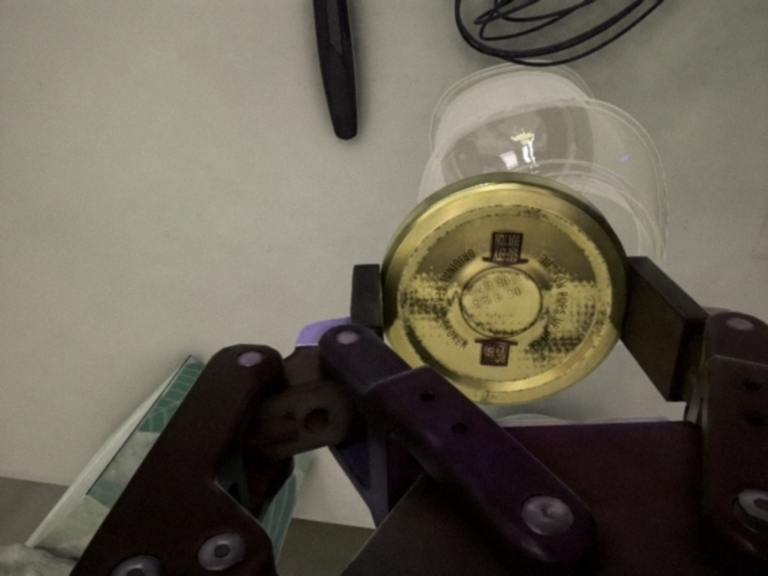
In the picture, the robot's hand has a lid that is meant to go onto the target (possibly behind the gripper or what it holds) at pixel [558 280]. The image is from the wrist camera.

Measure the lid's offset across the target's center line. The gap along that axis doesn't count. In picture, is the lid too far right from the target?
No
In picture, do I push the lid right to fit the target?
Yes
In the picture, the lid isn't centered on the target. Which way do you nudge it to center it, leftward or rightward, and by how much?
Rightward, 16.4 mm
